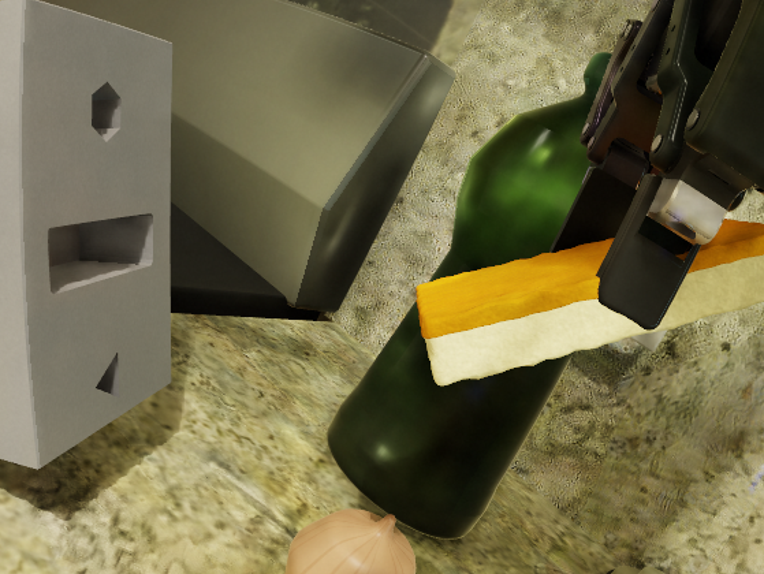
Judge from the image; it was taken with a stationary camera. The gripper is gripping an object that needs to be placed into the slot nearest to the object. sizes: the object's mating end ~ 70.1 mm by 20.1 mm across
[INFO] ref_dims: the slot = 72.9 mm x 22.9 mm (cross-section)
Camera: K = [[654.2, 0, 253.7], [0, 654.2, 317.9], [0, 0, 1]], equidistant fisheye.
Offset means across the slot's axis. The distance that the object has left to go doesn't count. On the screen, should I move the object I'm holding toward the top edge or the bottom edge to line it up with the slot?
top
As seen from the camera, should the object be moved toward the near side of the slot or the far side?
far
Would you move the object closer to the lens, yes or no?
No
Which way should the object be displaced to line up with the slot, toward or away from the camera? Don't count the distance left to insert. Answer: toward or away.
away
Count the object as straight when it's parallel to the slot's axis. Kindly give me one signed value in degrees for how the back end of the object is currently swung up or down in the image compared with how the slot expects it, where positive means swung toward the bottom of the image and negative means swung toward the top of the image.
-19°
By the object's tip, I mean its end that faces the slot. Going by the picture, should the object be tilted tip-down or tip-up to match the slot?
tip-up
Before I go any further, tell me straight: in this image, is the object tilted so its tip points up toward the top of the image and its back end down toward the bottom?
No
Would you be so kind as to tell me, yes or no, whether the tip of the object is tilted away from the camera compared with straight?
No
